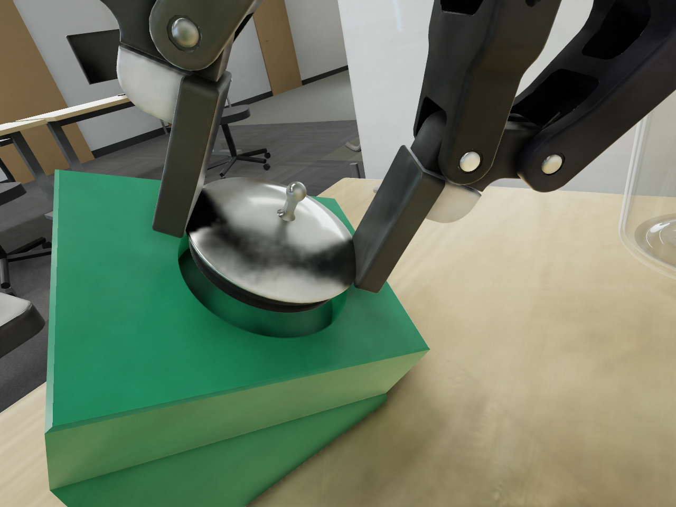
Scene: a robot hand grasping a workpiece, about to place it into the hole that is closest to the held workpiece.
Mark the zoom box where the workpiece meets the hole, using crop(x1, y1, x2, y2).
crop(100, 70, 490, 460)
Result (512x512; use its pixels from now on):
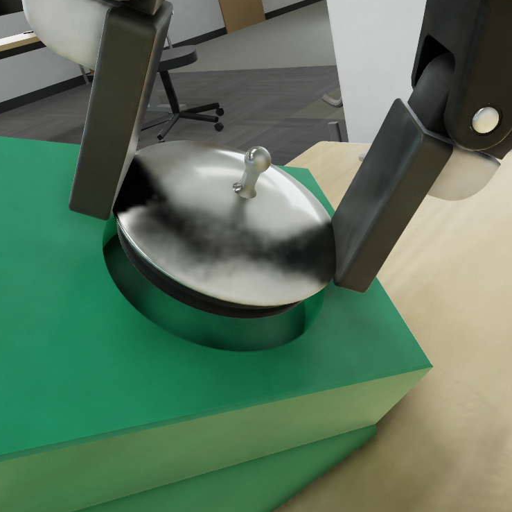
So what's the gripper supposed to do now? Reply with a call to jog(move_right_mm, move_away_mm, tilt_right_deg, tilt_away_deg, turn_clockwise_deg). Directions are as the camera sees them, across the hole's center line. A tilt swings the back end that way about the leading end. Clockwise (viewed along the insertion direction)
jog(1.4, 3.4, 1, 0, 0)
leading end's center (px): (224, 237)
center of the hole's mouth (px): (223, 255)
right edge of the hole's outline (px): (323, 299)
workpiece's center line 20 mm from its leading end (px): (254, 167)
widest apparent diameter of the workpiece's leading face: 209 px
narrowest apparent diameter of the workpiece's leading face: 134 px
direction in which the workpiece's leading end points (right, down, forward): [-0.41, 0.70, 0.58]
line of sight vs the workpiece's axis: 50.3°
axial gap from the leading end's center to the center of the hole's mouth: 8.2 mm
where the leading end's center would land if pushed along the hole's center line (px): (213, 261)
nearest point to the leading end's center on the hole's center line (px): (234, 231)
